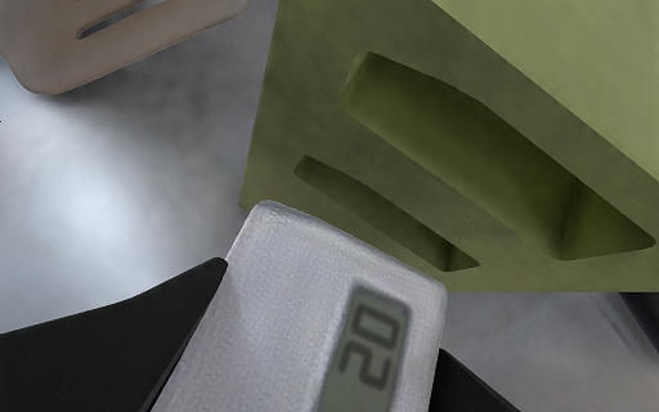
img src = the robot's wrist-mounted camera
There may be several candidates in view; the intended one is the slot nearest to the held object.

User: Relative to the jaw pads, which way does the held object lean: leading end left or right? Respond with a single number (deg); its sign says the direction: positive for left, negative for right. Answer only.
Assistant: 0
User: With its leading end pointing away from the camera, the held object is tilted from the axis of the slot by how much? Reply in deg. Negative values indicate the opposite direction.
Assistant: 4
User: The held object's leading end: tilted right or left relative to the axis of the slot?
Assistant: Left
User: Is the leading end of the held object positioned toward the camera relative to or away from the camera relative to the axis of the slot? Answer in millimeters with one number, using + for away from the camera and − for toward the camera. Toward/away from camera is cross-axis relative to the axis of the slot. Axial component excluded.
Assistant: 0.3
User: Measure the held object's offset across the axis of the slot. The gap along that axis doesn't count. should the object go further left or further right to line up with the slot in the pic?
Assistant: further right
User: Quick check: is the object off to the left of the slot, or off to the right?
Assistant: It's off to the left.
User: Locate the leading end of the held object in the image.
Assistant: (353, 247)
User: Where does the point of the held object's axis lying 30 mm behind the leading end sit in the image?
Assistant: (310, 372)
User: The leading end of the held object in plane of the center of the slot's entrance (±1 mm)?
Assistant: No
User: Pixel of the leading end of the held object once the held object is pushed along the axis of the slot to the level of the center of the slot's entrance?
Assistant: (371, 211)
